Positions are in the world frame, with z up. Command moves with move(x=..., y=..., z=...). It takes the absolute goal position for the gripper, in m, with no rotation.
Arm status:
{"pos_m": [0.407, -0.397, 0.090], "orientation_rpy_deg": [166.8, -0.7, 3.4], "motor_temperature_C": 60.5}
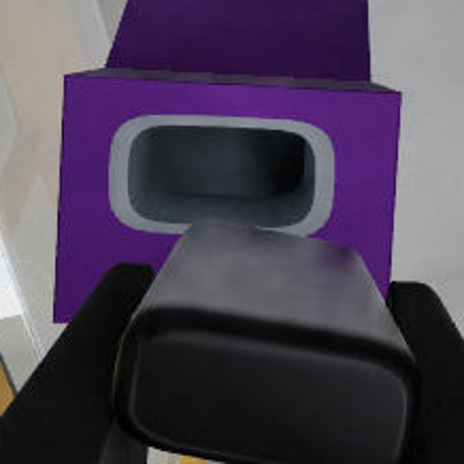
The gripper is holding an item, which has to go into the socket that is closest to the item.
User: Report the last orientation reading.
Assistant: [166.8, -0.7, 3.4]

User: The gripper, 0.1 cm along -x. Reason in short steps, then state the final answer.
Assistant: Now at [0.407, -0.397, 0.090]
Move by [-0.001, 0.000, 0.000]
x: 0.407 - 0.001 = 0.406
y: -0.397 + 0.000 = -0.397
z: 0.090 + 0.000 = 0.090
=> move(x=0.406, y=-0.397, z=0.090)
